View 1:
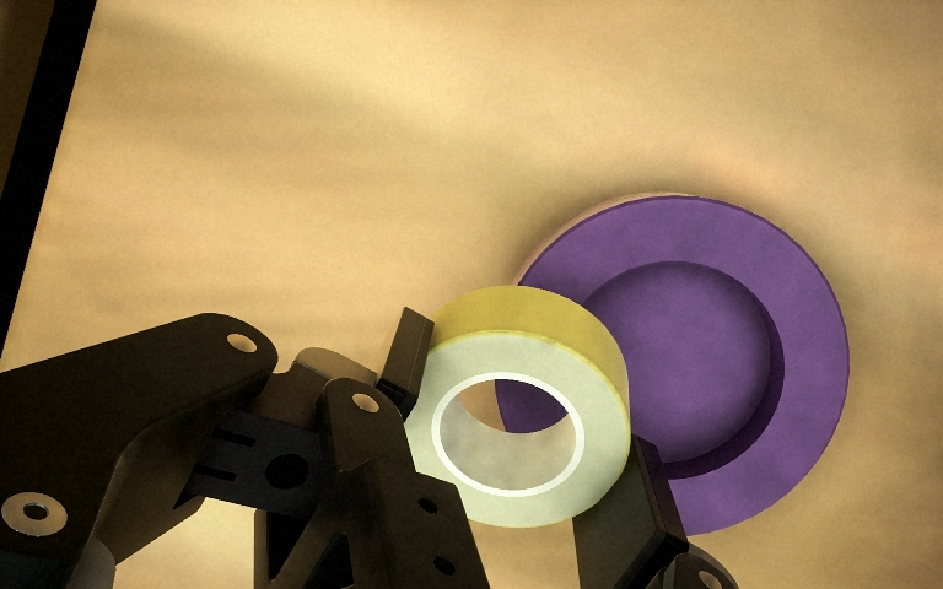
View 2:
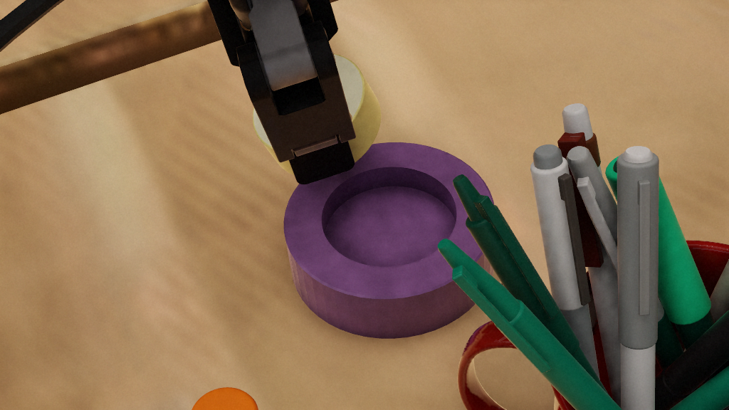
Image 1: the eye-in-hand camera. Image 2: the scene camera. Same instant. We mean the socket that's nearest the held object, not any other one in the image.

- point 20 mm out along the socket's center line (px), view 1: [687, 396]
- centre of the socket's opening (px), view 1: [669, 372]
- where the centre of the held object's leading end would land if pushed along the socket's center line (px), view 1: [516, 358]
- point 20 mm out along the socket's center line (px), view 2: [385, 178]
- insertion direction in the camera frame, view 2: [0.08, 0.68, 0.73]
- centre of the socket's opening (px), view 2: [388, 215]
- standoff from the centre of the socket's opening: 20.9 mm
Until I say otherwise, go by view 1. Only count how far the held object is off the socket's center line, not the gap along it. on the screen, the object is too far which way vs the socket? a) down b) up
b
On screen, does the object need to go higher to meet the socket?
No
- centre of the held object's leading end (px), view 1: [515, 382]
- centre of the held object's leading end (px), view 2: [326, 128]
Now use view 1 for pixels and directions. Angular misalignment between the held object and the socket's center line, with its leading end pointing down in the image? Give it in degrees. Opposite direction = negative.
-19
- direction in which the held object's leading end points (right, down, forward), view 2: [0.36, 0.51, 0.78]
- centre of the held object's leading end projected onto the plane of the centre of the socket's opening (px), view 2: [331, 167]
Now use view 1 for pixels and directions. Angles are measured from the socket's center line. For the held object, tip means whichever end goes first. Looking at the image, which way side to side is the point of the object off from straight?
Right
